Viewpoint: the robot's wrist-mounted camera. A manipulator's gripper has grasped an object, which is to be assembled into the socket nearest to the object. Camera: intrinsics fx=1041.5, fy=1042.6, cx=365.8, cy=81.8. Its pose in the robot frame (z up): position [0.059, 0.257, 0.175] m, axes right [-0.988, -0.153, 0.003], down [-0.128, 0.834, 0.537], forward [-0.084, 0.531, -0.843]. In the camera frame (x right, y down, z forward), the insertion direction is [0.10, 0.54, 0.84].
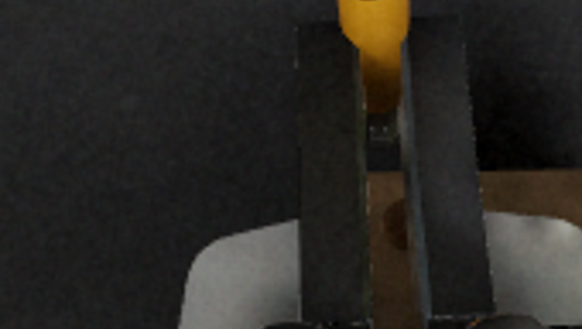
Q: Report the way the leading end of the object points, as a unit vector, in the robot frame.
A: [-0.18, 0.89, -0.42]
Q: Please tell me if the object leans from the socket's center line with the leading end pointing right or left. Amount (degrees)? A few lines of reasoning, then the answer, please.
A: Leading end at (380, 133)
20 mm back along its center line: (375, 48)
If it were straight, that would be at (366, 48)
The difference has a component of 9.3 px right
At about 8.58 px/mm, that's 9.3 / 8.58 = 1.1 mm
Its rear end leans asin(1.1 / 20) = 3° that way, so its leading end points left
So: Left, 3°
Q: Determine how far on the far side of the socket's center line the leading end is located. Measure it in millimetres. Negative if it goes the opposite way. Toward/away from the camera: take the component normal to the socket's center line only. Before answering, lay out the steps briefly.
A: Leading end at (380, 133), socket at (411, 224)
Gap along the axis ≈ 32.5 mm
Pushed straight in, it lands at (398, 235)
Its miss has a component of 9.0 px closer to the camera
Scale that way ≈ 5.77 px/mm
Offset = 9.0 / 5.77 = 1.6 mm
So: -1.6
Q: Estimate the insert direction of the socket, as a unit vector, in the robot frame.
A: [-0.23, 0.88, -0.42]
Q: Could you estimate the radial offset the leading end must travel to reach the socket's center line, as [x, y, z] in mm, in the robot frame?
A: [-1.9, -1.3, -1.6]
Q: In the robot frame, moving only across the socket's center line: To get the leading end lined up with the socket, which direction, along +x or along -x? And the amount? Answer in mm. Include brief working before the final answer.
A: Move right ≈ 2.3 mm, along [-0.96, -0.29, -0.07]
Move farther from the camera ≈ 1.6 mm, along [0.18, -0.38, -0.91]
x: 2.3 × -0.96 + 1.6 × 0.18 = -1.9 mm
So: -x, 1.9 mm
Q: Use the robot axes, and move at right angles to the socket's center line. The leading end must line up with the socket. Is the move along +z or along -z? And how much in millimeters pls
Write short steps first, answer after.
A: Move right ≈ 2.3 mm, along [-0.96, -0.29, -0.07]
Move farther from the camera ≈ 1.6 mm, along [0.18, -0.38, -0.91]
z: 2.3 × -0.07 + 1.6 × -0.91 = -1.6 mm
So: -z, 1.6 mm
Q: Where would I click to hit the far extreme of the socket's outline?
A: (406, 197)
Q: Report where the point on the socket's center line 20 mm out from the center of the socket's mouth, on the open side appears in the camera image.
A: (402, 164)
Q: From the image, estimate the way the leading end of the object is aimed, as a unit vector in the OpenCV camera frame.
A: [0.04, 0.54, 0.84]
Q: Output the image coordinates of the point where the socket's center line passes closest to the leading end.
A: (396, 120)
